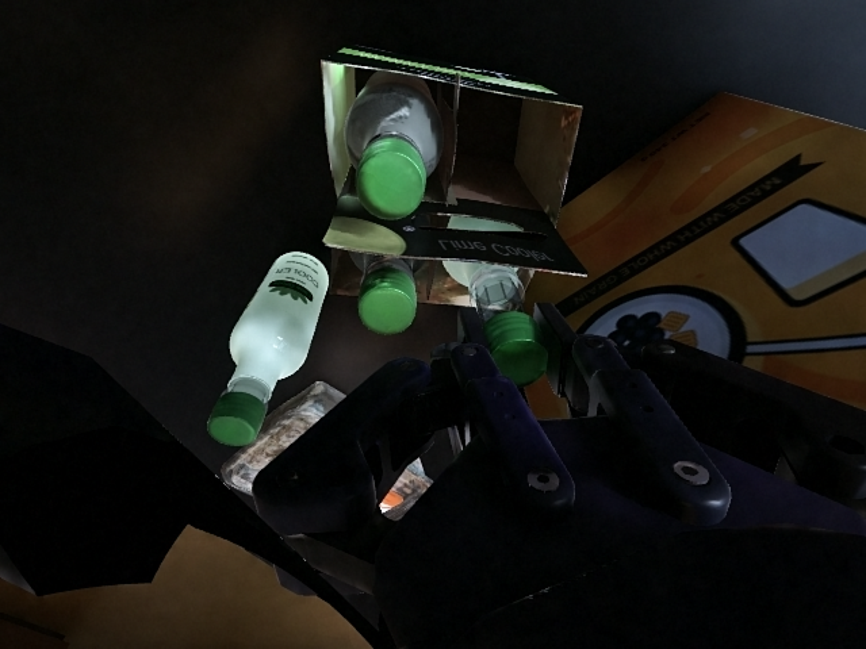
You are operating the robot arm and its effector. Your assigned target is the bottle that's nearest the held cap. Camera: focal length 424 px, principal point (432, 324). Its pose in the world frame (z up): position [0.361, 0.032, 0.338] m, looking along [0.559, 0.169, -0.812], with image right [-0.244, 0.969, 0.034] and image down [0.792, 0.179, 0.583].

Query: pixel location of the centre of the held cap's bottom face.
(507, 336)

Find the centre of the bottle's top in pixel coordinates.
(502, 317)

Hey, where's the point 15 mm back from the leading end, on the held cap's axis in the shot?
(515, 361)

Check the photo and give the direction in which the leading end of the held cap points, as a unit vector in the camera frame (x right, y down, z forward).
[-0.06, -0.60, 0.80]

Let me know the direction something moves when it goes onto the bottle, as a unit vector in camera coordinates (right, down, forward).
[-0.03, -0.58, 0.81]

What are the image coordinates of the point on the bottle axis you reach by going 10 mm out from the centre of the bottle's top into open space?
(507, 330)

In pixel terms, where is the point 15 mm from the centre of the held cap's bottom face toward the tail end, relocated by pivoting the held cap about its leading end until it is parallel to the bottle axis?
(514, 361)

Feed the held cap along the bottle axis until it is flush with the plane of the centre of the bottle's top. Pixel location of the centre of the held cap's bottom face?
(500, 311)

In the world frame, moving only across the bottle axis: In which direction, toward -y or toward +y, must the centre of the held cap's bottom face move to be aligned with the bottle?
+y

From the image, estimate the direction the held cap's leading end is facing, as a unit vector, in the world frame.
[-0.01, -0.03, -1.00]

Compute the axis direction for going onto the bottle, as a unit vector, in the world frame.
[0.00, 0.00, -1.00]

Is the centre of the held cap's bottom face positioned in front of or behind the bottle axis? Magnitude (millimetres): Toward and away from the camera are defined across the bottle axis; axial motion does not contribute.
in front, 3.6 mm
